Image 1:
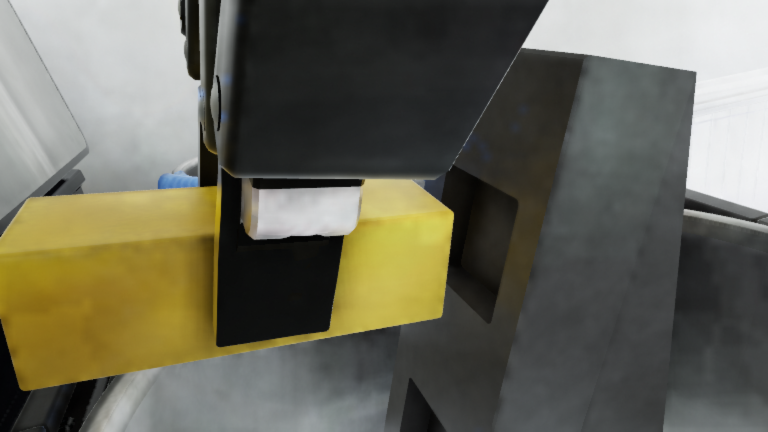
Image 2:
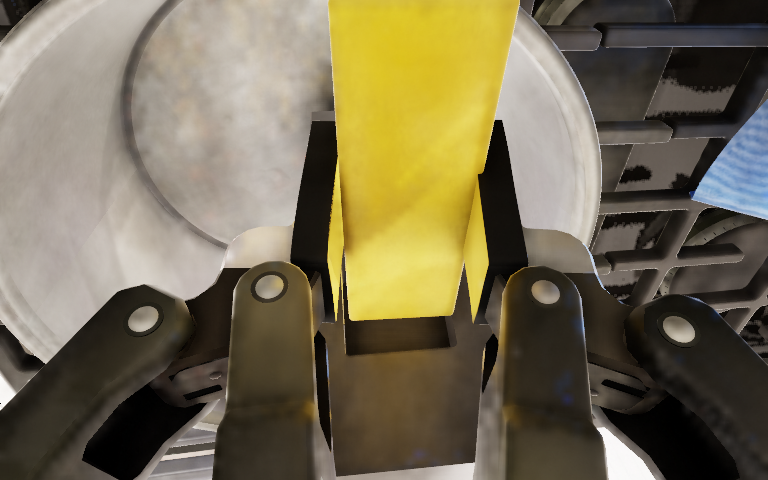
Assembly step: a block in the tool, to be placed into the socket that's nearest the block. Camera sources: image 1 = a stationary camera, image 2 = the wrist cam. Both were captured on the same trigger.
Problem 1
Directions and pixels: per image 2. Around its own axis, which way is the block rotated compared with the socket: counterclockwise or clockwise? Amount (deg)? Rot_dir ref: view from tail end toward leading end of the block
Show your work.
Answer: Across its leading end, its midline runs from (348, 282) to (446, 277)
Matched to the socket, that would run from (348, 283) to (445, 276)
So it's rolled about 2° clockwise
Final answer: 2° clockwise

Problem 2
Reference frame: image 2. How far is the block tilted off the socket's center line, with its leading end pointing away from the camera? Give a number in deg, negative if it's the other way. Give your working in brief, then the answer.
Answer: Leading end at (397, 279)
50 mm back along its center line: (406, 133)
If it were straight, that would be at (407, 148)
The difference has a component of 15.3 px farther from the camera
At about 3.29 px/mm, that's 15.3 / 3.29 = 4.7 mm
Its tail end leans asin(4.7 / 50) = 5° that way, so its leading end points closer to the camera
Final answer: -5

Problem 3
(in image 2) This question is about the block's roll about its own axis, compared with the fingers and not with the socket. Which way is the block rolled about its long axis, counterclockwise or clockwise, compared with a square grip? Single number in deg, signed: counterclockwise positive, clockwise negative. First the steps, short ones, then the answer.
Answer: Across its leading end, its midline runs from (348, 282) to (446, 277)
Square in the fingers, that would run from (348, 278) to (446, 281)
So it's rolled about 6° counterclockwise
Final answer: 6

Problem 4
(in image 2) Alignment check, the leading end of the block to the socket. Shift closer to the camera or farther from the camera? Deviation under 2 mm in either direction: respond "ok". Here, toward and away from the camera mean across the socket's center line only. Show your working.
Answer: Image 2: leading end at (397, 279), socket at (396, 303)
Image 1: leading end at (423, 241), socket at (467, 238)
Let g be the gap along the axis, d the offset away from image 2's camera, and s the offset to the right in image 2
s ≈ -0.1 mm
In image 2 it looks 6.6 mm out along the axis: 0.49 g + 0.87 d = 6.6
In image 1 it looks 10.8 mm out along the axis: 0.85 g + 0.3 d + 0.44 s = 10.8
Solving: g = 12.6 mm, d = 0.5 mm
Final answer: ok
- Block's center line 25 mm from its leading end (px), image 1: (323, 253)
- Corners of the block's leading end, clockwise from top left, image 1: (404, 171), (456, 211), (443, 319), (397, 264)
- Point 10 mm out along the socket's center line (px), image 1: (432, 239)
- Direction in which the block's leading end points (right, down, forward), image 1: [0.93, -0.09, 0.35]
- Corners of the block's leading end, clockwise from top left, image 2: (347, 246), (439, 242), (454, 317), (349, 322)
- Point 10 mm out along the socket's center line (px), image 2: (397, 286)
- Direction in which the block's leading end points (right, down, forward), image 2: [-0.02, 0.67, 0.74]
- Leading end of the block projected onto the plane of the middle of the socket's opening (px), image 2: (395, 301)
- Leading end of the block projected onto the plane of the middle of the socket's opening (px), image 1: (467, 240)

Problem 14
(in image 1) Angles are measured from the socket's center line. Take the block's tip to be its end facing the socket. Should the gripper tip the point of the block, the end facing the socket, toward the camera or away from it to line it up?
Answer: Away from it

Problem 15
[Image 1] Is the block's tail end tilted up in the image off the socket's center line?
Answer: No

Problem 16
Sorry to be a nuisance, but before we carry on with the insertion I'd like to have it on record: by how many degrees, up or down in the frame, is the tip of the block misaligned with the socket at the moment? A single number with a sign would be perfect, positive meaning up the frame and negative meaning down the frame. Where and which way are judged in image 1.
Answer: +5°
